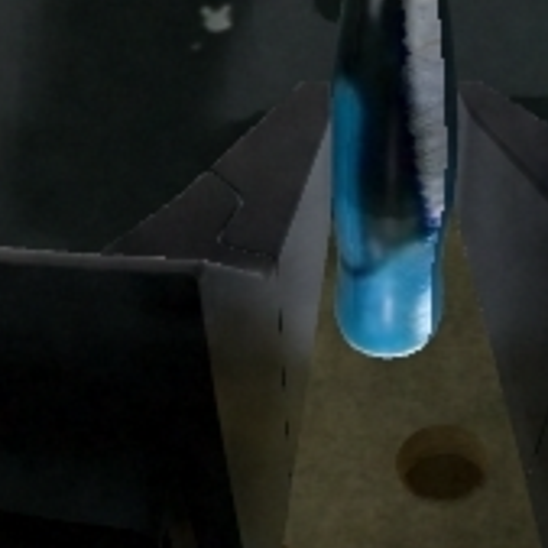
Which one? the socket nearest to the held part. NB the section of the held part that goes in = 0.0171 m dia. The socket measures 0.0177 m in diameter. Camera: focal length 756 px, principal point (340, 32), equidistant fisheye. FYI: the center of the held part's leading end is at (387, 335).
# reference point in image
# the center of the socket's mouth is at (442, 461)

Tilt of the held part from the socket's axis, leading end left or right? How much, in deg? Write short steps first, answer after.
Leading end at (387, 335)
50 mm back along its center line: (396, 43)
If it were straight, that would be at (350, 80)
The difference has a component of 50.5 px right
At about 7.73 px/mm, that's 50.5 / 7.73 = 6.5 mm
Its back end leans asin(6.5 / 50) = 7° that way, so its leading end points left
Answer: left, 7°
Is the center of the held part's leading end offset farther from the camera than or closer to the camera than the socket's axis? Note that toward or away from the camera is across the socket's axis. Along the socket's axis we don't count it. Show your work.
Leading end at (387, 335), socket at (442, 461)
Gap along the axis ≈ 34.3 mm
Pushed straight in, it lands at (402, 438)
Its miss has a component of 27.5 px farther from the camera
Scale that way ≈ 4.29 px/mm
Offset = 27.5 / 4.29 = 6.4 mm
Answer: farther
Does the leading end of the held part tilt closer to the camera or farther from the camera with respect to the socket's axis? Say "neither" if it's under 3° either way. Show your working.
Leading end at (387, 335)
50 mm back along its center line: (396, 43)
If it were straight, that would be at (350, 80)
The difference has a component of 41.5 px farther from the camera
At about 3.97 px/mm, that's 41.5 / 3.97 = 10.5 mm
Its back end leans asin(10.5 / 50) = 12° that way, so its leading end points closer to the camera
Answer: closer
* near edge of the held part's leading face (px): (390, 363)
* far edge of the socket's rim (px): (437, 424)
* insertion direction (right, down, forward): [0.13, 0.87, 0.47]
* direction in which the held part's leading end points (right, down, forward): [0.00, 0.96, 0.28]
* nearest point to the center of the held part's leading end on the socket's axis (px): (434, 361)
